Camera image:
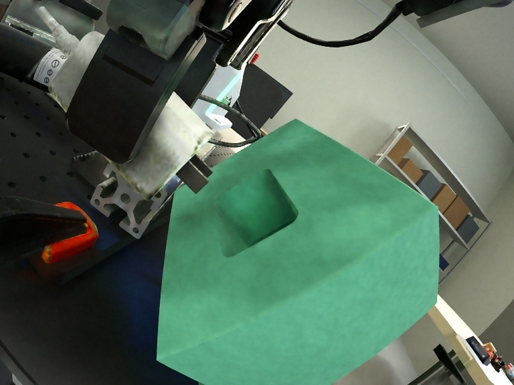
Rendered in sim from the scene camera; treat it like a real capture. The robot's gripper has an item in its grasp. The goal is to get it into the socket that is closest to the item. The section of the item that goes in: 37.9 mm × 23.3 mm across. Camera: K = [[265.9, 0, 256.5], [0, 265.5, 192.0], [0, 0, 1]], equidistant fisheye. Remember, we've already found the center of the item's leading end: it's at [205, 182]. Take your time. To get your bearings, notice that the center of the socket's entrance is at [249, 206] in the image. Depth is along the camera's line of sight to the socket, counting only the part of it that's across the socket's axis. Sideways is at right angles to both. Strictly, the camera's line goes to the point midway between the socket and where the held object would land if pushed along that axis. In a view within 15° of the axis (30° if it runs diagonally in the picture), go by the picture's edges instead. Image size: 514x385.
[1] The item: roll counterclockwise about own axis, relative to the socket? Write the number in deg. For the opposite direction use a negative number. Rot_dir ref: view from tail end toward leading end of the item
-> -1
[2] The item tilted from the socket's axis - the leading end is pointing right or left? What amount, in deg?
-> right, 10°
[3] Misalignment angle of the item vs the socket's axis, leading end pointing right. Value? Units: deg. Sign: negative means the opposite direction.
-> 10
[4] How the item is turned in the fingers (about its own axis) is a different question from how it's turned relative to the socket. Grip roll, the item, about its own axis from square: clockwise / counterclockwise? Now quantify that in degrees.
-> 0°
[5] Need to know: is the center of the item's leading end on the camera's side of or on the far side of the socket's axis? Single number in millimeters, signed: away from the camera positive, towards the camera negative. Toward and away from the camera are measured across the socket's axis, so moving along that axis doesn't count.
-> -1
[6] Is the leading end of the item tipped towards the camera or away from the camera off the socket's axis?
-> towards
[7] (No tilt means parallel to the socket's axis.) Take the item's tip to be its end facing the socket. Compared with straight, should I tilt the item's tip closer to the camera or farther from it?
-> Farther from the camera.
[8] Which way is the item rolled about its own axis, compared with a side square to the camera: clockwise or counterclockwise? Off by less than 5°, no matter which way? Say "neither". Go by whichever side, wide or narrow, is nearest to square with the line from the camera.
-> clockwise
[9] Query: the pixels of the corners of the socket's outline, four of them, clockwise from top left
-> [213, 199], [268, 166], [302, 217], [222, 262]
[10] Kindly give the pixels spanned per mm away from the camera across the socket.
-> 1.4
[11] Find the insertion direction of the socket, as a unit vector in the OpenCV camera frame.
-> [0.47, 0.74, 0.48]
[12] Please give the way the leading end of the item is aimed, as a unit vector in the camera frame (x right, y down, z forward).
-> [0.67, 0.70, 0.26]
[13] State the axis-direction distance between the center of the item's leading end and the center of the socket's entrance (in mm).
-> 17 mm
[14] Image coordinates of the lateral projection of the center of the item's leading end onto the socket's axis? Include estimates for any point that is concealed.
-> [224, 168]
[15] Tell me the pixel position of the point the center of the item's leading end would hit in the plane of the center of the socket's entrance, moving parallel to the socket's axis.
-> [232, 219]
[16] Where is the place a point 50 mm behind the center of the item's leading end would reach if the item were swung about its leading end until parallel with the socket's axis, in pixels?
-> [117, 52]
